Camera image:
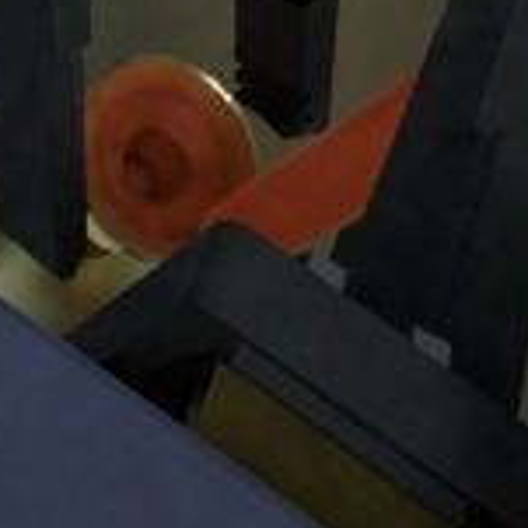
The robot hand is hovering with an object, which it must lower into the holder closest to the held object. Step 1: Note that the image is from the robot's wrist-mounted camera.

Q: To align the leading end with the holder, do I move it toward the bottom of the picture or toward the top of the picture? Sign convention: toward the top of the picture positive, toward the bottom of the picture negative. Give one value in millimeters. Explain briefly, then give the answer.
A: Leading end at (229, 243), holder at (171, 155)
Gap along the axis ≈ 1.3 mm
Pushed straight in, it lands at (225, 246)
Its miss has a component of 105.6 px toward the bottom of the picture
Scale that way ≈ 6.58 px/mm
Offset = 105.6 / 6.58 = 16.0 mm
=> 16.0

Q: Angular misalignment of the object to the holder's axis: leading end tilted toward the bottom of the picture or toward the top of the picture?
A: Down
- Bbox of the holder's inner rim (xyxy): [84, 64, 252, 254]
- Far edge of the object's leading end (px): (255, 226)
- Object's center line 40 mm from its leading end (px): (365, 157)
